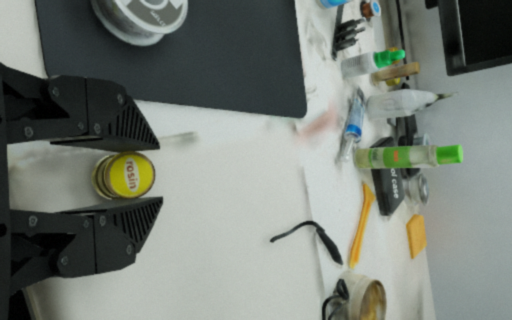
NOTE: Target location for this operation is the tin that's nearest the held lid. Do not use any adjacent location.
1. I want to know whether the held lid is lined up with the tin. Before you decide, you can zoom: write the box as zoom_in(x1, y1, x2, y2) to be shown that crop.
zoom_in(80, 120, 180, 220)
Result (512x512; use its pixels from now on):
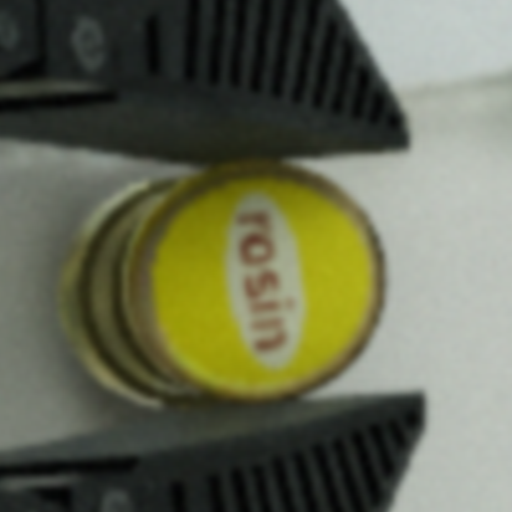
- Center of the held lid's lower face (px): [253, 282]
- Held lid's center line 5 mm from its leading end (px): [259, 281]
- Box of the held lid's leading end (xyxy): [122, 164, 375, 402]
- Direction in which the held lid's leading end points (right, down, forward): [-0.49, 0.07, 0.87]
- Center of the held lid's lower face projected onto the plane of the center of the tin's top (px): [238, 283]
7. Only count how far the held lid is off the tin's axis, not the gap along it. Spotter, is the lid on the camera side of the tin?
No
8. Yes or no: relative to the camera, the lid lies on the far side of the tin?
Yes
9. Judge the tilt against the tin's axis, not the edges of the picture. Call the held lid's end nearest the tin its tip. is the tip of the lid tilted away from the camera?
yes
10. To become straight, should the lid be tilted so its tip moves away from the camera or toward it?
It should be tilted so its tip moves toward the camera.
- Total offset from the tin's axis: 2.3 mm
